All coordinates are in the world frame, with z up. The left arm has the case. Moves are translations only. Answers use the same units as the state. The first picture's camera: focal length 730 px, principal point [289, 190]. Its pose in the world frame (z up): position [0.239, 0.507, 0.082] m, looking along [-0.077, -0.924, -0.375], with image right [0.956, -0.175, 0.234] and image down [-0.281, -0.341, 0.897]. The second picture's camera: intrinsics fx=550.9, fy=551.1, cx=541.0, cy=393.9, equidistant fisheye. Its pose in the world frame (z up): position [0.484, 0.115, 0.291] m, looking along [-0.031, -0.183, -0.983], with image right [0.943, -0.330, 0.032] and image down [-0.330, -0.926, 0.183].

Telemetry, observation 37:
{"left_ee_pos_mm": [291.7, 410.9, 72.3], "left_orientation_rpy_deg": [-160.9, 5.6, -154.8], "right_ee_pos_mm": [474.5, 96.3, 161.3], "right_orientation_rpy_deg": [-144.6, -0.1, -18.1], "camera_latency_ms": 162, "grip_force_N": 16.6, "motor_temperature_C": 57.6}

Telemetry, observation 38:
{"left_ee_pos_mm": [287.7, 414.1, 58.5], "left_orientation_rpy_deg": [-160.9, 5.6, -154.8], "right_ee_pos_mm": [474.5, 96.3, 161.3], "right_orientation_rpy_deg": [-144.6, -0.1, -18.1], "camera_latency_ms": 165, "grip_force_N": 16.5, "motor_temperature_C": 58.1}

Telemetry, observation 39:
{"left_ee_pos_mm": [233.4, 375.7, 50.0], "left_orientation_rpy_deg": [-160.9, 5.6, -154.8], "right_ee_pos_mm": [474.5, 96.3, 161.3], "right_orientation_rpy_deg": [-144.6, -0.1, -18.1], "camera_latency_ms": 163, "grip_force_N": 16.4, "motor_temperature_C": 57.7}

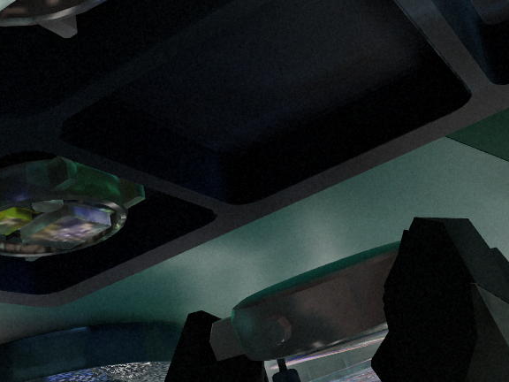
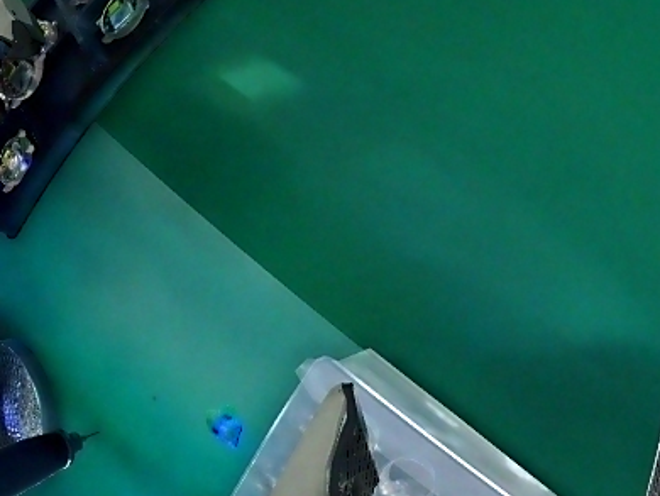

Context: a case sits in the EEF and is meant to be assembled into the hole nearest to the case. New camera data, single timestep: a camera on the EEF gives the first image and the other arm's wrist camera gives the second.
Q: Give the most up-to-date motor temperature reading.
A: 57.7 C

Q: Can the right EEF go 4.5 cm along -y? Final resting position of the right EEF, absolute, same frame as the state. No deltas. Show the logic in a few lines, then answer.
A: Now at [474.5, 96.3, 161.3]
Move by [0.0, -45.0, 0.0]
x: 474.5 + 0.0 = 474.5
y: 96.3 - 45.0 = 51.3
z: 161.3 + 0.0 = 161.3
Answer: [474.5, 51.3, 161.3]

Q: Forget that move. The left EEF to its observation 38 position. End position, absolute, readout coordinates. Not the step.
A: [287.7, 414.1, 58.5]
